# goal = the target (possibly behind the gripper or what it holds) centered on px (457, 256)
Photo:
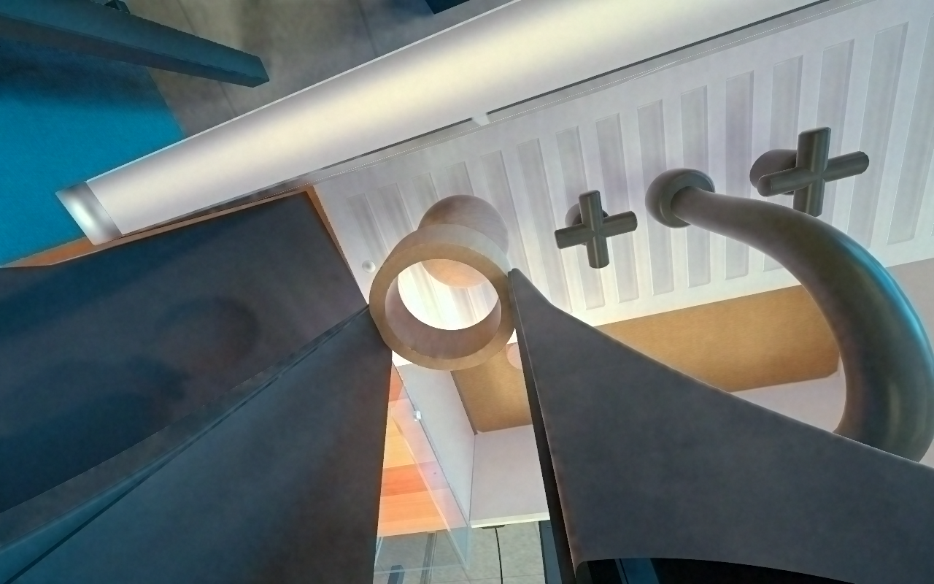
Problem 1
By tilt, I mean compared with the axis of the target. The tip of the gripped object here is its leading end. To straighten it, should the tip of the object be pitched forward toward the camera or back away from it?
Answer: The tip should be pitched back away from the camera.

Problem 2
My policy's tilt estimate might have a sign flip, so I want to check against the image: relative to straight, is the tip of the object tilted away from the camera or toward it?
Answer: The tip is tilted toward the camera.

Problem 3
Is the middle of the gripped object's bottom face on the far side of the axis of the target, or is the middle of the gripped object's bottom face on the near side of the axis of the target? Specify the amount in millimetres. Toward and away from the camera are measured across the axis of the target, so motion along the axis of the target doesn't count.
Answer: far side, 1 mm
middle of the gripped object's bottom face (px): [448, 287]
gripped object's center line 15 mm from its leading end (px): [443, 312]
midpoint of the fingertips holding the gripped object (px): [442, 296]
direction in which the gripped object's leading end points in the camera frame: [0.05, -0.47, 0.88]
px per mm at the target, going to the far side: 2.4
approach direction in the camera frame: [0.08, -0.41, 0.91]
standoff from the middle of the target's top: 29 mm
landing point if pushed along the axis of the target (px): [457, 258]
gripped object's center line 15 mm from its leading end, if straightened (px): [441, 309]
